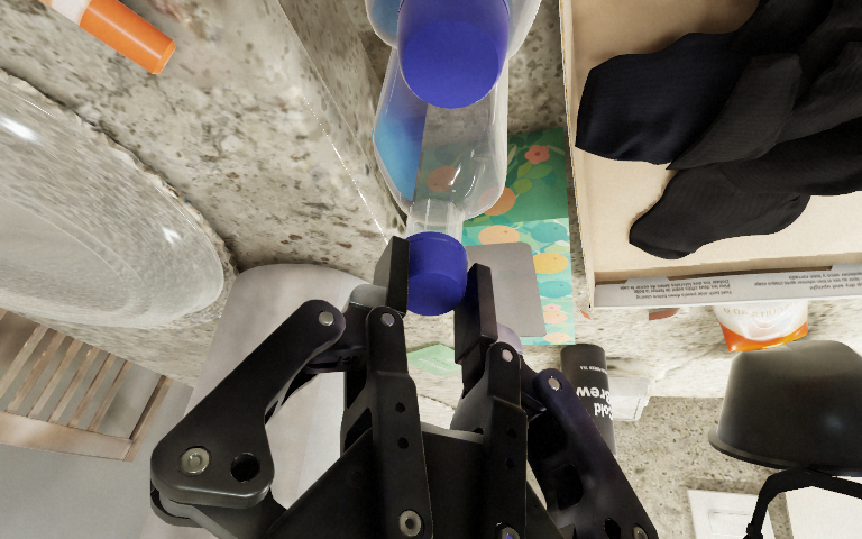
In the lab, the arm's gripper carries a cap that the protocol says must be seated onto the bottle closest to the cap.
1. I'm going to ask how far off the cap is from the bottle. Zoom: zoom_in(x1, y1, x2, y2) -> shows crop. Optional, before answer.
zoom_in(380, 200, 500, 320)
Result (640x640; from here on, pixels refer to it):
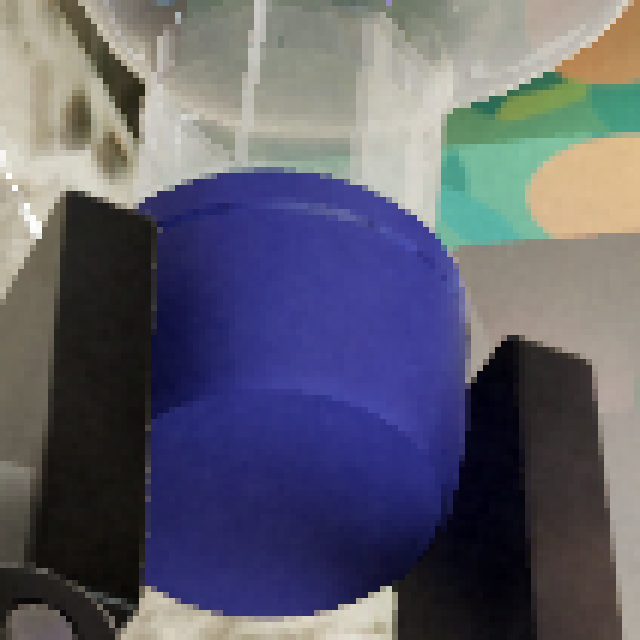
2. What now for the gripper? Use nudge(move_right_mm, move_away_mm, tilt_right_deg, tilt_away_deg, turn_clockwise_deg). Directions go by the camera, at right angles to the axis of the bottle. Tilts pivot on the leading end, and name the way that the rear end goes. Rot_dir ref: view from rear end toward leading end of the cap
nudge(0.0, 2.2, -5, 16, 0)
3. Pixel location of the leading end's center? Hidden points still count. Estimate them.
(267, 313)
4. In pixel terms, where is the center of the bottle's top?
(274, 253)
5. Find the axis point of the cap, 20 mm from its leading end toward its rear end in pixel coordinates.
(268, 495)
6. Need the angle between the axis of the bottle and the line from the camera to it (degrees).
56 degrees
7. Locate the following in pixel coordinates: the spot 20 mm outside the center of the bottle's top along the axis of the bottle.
(249, 464)
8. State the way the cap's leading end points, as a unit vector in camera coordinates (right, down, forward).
[-0.01, -0.69, 0.72]
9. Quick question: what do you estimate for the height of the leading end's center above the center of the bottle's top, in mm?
7.4 mm
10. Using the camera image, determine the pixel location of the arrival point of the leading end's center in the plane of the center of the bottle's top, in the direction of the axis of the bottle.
(276, 238)
